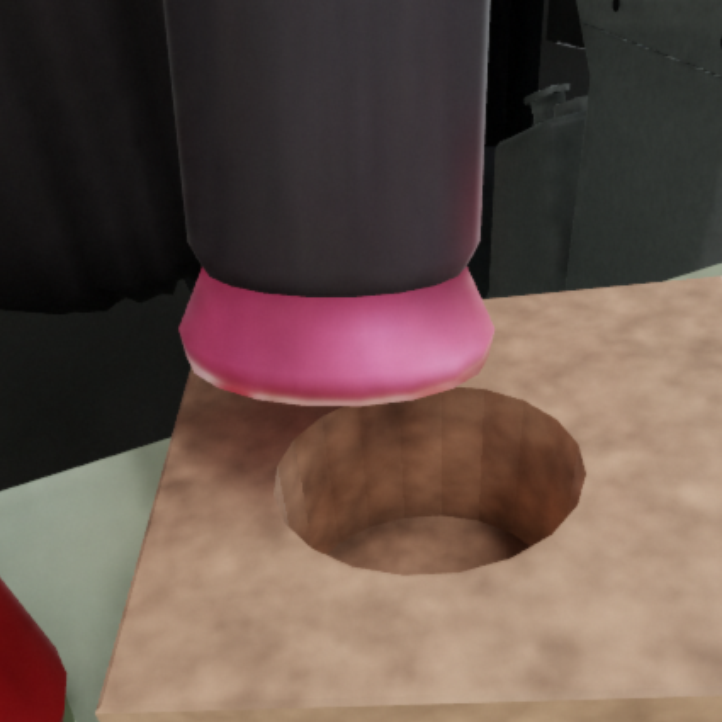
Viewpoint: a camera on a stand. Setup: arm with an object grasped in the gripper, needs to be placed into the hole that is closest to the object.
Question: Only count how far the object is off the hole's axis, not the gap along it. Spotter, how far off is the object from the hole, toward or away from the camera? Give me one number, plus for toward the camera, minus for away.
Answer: -10.6 mm
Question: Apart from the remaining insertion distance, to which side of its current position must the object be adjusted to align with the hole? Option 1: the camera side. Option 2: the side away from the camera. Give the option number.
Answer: 1
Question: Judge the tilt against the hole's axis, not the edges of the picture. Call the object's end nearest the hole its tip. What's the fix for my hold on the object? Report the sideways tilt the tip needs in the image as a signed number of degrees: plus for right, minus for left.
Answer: 6°
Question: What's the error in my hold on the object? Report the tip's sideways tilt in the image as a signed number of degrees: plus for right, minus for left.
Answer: -6°
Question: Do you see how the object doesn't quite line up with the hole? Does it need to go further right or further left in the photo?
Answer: It needs to go further right.
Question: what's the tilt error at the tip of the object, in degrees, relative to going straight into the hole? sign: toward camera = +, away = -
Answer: +11°
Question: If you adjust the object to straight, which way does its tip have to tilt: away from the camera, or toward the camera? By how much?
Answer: Away from the camera, 11 degrees
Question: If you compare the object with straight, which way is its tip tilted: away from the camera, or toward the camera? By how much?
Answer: Toward the camera, 11 degrees
